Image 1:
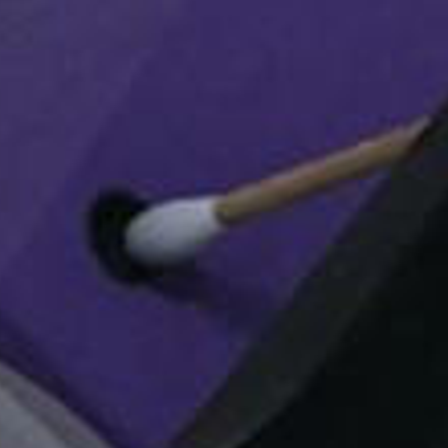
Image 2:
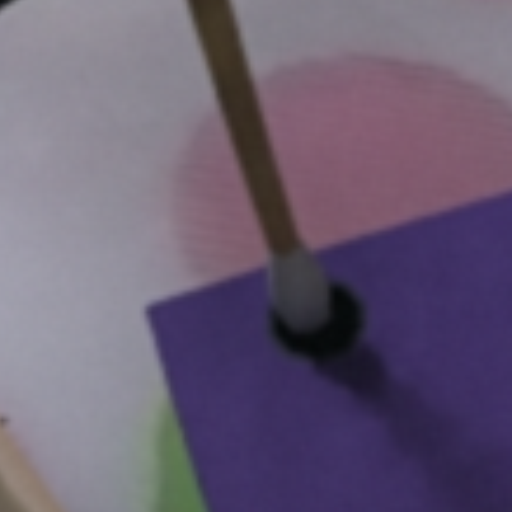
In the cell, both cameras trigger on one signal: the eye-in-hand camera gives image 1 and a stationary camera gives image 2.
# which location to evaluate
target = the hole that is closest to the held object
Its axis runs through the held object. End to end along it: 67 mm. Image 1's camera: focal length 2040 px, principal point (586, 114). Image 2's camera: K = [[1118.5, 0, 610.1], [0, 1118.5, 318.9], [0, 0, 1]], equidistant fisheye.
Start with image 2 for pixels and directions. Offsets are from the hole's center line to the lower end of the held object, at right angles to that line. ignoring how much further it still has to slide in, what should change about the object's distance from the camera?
make it farther
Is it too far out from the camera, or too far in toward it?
Too far in toward the camera, 0.6 mm.
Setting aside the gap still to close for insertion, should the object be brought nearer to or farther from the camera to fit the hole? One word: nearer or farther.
farther
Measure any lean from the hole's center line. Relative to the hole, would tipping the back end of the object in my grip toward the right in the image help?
Yes
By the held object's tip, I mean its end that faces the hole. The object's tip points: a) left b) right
b
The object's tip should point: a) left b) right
a
